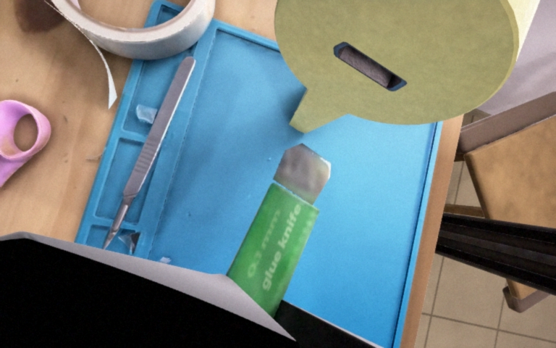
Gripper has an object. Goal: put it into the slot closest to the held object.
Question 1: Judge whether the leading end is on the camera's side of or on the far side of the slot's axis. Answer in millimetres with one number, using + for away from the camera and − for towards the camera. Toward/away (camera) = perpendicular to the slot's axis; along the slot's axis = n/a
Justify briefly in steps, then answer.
Leading end at [315, 150], slot at [368, 67]
Gap along the axis ≈ 33.1 mm
Pushed straight in, it lands at [350, 78]
Its miss has a component of 16.9 px away from the camera
Scale that way ≈ 1.73 px/mm
Offset = 16.9 / 1.73 = 9.8 mm
Answer: 9.8
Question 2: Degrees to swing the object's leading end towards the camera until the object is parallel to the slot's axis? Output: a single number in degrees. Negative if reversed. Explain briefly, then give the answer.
If it were straight, the object would be seen about 74° from end-on
It's seen about 73° from end-on
Its tail end leans 74 - 73 = 1° towards the camera, so its leading end points away from the camera
Answer: 1
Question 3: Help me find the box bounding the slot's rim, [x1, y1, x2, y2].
[338, 45, 401, 87]
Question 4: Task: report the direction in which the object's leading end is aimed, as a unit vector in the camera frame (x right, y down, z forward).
[0.44, -0.89, 0.14]
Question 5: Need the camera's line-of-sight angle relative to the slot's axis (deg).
53
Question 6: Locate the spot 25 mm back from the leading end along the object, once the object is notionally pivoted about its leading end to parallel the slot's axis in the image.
[287, 209]
